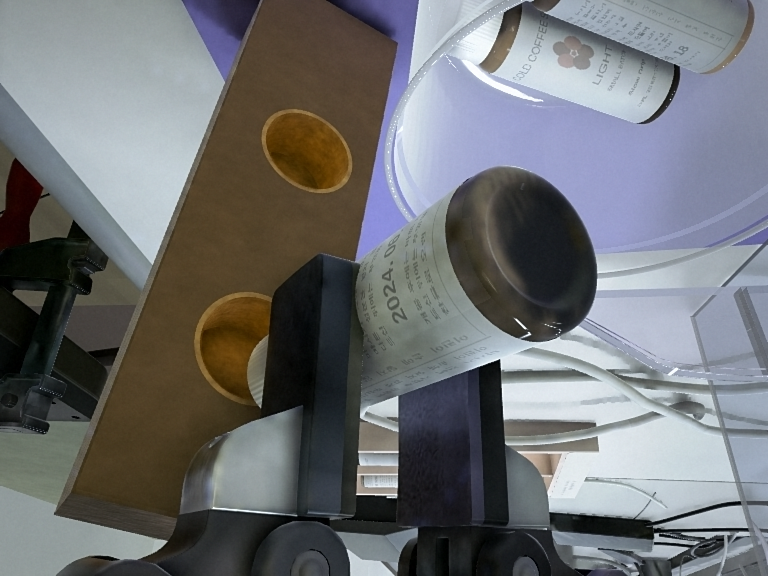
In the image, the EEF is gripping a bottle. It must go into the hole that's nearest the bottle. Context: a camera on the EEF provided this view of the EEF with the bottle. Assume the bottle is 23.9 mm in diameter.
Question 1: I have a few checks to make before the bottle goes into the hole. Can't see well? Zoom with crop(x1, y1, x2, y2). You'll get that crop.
crop(150, 40, 620, 510)
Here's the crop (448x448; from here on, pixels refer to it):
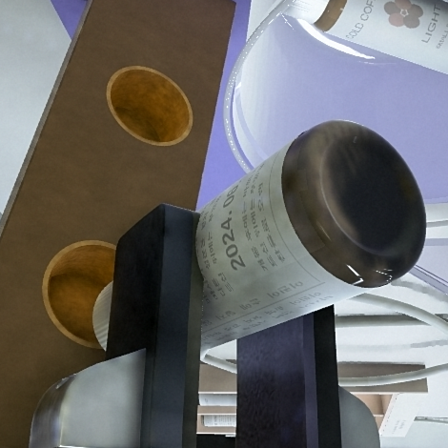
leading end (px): (134, 321)
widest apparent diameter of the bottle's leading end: 90 px
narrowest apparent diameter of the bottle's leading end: 81 px
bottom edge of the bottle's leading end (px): (129, 366)
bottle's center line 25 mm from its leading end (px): (184, 293)
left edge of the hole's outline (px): (47, 282)
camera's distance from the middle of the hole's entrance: 15.0 cm
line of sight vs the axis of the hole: 27 degrees
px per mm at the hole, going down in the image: 3.9
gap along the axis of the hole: 4 mm
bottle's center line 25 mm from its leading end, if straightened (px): (181, 284)
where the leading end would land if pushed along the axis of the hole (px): (127, 326)
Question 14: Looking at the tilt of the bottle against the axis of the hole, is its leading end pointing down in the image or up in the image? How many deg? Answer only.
up, 4 degrees
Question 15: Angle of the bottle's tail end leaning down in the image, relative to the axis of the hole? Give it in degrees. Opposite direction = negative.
4
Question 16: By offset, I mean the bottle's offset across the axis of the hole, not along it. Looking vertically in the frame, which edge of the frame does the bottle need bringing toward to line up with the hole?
The top edge
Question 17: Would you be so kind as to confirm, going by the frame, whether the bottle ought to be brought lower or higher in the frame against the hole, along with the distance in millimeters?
Higher, 7 mm
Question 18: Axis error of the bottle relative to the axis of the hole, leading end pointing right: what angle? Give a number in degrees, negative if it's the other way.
-2
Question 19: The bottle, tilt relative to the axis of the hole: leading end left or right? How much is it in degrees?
left, 2 degrees
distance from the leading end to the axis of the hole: 10 mm
